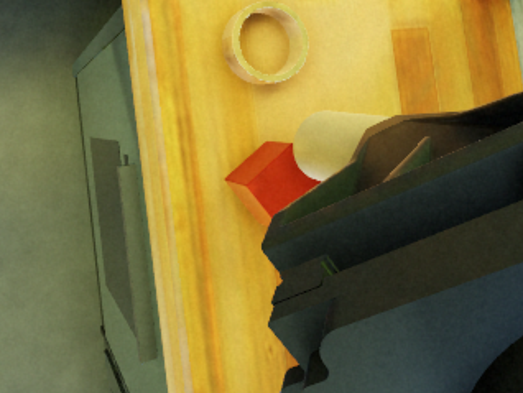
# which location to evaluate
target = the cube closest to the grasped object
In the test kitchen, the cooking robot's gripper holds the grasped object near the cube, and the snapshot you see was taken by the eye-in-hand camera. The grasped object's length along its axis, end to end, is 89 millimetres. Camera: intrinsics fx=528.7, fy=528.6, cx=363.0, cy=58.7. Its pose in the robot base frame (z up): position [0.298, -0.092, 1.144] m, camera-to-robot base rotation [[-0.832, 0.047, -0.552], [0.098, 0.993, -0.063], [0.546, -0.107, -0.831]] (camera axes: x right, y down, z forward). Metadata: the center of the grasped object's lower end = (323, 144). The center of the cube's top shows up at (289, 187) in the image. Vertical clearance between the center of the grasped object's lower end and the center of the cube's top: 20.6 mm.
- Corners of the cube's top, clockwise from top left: (245, 185), (293, 141), (328, 189), (284, 235)
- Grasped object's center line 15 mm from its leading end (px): (341, 148)
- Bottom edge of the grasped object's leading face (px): (317, 179)
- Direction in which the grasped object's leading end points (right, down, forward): [-0.53, 0.04, 0.85]
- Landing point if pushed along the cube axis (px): (301, 143)
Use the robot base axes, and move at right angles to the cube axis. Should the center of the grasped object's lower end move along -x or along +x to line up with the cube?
+x
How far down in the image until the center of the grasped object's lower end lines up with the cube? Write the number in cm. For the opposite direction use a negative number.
+2.0
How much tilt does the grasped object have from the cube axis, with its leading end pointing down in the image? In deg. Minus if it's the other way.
-4
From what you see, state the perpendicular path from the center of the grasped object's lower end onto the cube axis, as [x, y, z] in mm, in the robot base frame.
[8.1, 18.4, 0.0]
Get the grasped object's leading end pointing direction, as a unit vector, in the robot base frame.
[-0.03, -0.07, -1.00]
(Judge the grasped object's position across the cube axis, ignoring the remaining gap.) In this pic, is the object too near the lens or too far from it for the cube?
Too far
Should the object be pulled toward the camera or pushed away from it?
pulled
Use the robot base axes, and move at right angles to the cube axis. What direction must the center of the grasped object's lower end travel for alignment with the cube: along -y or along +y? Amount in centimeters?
1.8 cm +y
